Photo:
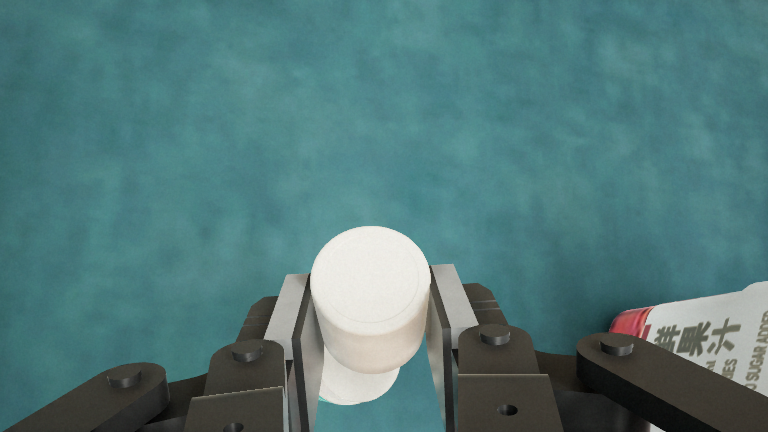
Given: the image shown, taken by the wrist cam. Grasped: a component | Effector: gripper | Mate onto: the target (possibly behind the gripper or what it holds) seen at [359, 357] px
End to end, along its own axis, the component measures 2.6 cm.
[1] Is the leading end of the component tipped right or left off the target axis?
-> right
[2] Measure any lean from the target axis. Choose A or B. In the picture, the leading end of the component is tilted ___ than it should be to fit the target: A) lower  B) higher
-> A
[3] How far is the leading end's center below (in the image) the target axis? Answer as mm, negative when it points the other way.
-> -7.8
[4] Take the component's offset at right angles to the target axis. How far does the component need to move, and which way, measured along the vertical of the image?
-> 7.8 mm toward the bottom
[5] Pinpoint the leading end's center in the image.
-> x=372, y=323
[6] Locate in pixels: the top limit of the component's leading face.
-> x=373, y=275
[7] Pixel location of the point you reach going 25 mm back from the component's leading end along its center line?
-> x=370, y=279
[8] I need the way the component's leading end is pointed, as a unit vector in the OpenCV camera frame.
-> [0.01, 0.51, 0.86]
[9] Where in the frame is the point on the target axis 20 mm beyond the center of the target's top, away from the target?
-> x=380, y=355
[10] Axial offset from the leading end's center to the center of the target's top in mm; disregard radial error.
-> Unclear when looking along the axis: probably 0 to 16 mm. A side view would help.
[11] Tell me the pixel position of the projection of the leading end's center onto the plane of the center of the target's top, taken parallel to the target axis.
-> x=360, y=326
